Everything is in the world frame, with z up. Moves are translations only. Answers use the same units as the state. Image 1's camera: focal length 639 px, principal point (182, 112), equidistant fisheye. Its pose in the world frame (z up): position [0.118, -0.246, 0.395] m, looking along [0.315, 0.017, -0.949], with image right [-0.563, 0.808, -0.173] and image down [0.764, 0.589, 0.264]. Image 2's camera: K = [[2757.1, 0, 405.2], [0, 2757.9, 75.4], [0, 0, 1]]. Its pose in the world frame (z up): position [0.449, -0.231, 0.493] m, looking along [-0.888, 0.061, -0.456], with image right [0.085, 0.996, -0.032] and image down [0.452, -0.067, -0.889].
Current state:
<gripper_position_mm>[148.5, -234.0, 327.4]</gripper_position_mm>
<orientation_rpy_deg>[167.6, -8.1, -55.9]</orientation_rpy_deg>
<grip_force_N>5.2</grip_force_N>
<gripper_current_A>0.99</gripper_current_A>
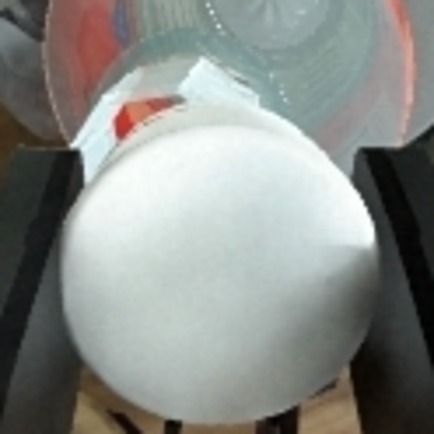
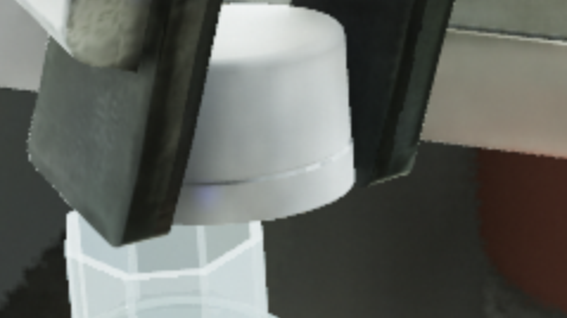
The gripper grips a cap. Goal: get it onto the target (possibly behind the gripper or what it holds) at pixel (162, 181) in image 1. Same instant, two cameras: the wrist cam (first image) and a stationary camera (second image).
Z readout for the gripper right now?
327.4
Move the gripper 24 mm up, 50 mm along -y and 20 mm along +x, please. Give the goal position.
[168.5, -284.0, 351.4]
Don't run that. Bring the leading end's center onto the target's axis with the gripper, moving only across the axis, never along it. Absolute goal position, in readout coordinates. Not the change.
[149.3, -242.3, 327.4]
